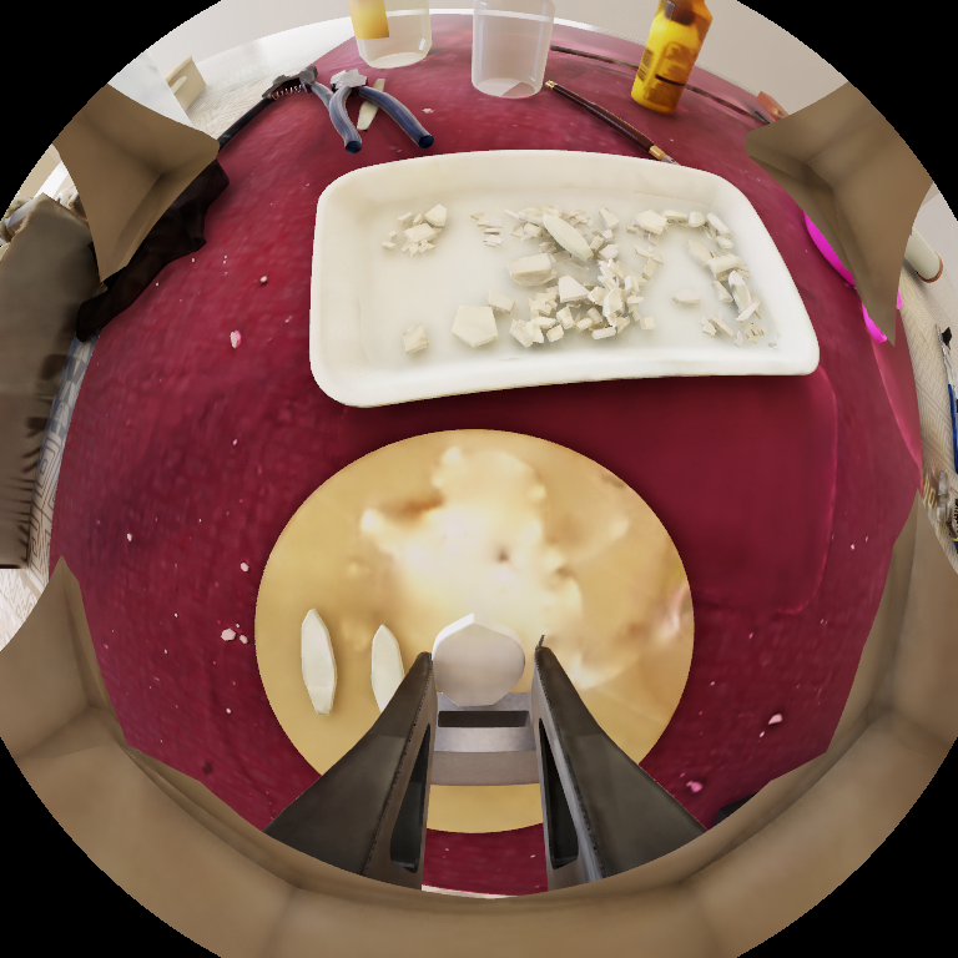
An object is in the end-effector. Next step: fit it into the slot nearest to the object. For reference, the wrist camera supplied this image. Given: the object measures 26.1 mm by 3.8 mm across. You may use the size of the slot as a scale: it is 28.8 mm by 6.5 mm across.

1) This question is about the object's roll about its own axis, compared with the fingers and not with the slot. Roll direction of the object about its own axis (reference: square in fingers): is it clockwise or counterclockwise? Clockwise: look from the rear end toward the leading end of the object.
counterclockwise
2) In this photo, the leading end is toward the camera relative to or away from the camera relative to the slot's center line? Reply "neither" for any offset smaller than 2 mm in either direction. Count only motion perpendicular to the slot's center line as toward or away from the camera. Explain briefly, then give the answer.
Leading end at (474, 702), slot at (484, 719)
Gap along the axis ≈ 2.0 mm
Pushed straight in, it lands at (474, 705)
Its miss has a component of 12.9 px away from the camera
Scale that way ≈ 2.59 px/mm
Offset = 12.9 / 2.59 = 5.0 mm
Answer: away
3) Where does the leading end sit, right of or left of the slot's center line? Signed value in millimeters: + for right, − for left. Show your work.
Leading end at (474, 702), slot at (484, 719)
Gap along the axis ≈ 2.0 mm
Pushed straight in, it lands at (474, 705)
Its miss has a component of 10.6 px left
Scale that way ≈ 3.18 px/mm
Offset = 10.6 / 3.18 = 3.3 mm
Answer: -3.3
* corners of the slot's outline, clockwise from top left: (438, 709), (529, 709), (531, 726), (437, 727)
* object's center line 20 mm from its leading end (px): (476, 667)
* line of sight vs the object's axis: 30°
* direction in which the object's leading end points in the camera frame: [-0.03, 0.90, 0.43]
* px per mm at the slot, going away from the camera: 2.6
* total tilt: 1°
